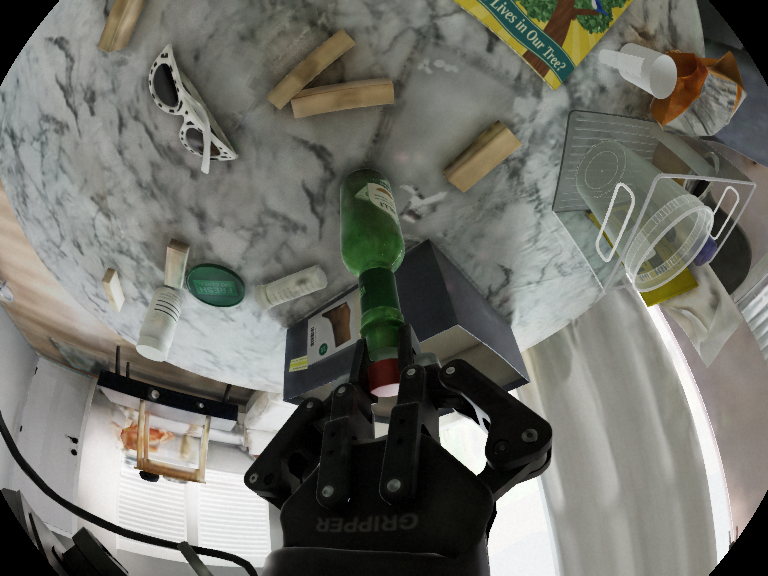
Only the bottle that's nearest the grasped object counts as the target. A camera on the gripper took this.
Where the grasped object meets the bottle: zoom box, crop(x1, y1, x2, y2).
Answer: crop(330, 330, 430, 430)
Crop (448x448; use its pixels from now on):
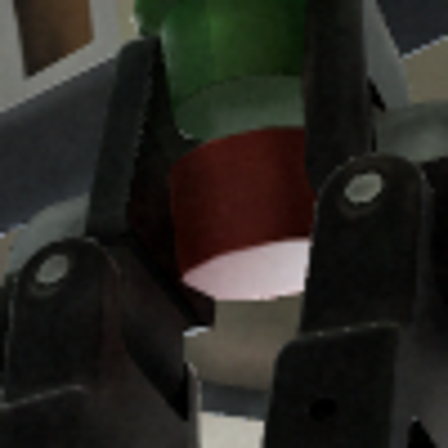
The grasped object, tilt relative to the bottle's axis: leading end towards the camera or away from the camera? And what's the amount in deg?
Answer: towards, 2°
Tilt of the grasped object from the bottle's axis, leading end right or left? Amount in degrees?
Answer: left, 1°
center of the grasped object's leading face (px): [261, 163]
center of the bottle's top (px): [252, 112]
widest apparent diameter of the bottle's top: 161 px
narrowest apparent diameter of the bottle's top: 69 px
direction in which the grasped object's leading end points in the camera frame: [-0.14, -0.79, 0.60]
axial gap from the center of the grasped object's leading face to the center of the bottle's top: 7.0 mm
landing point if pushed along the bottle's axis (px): [255, 114]
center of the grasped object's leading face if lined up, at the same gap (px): [258, 161]
